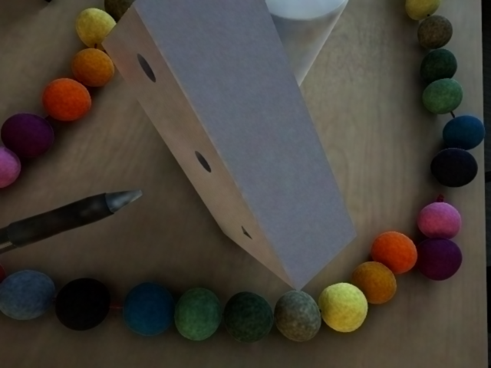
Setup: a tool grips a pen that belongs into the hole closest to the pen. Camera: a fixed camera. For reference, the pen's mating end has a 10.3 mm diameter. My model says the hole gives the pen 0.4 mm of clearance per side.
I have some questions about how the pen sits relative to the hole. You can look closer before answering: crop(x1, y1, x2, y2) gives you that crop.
crop(40, 100, 240, 300)
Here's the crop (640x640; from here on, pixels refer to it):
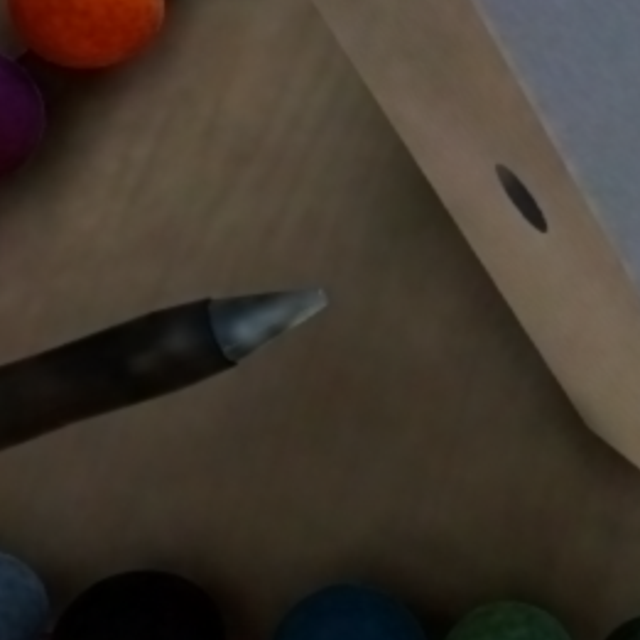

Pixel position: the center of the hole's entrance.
(521, 198)

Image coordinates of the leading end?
(324, 295)

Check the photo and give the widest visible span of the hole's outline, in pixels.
85 px

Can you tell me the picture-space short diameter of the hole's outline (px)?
19 px

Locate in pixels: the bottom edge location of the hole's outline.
(546, 233)

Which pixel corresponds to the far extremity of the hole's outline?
(513, 203)

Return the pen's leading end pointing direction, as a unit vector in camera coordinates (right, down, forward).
[0.94, -0.34, 0.09]

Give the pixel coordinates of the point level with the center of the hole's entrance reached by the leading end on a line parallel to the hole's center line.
(501, 172)

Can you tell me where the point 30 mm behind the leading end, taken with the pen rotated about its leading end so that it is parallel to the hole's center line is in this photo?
(106, 447)

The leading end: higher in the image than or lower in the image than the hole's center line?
Higher

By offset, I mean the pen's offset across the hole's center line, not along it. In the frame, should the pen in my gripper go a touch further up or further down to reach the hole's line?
down

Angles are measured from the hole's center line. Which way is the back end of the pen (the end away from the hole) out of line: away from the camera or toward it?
Away from the camera

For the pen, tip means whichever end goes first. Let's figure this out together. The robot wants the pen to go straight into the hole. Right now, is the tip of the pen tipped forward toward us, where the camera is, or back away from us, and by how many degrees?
Forward toward us, 14 degrees.

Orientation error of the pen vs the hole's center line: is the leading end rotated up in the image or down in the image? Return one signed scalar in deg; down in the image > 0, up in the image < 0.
15

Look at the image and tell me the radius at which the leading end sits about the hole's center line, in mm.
4 mm
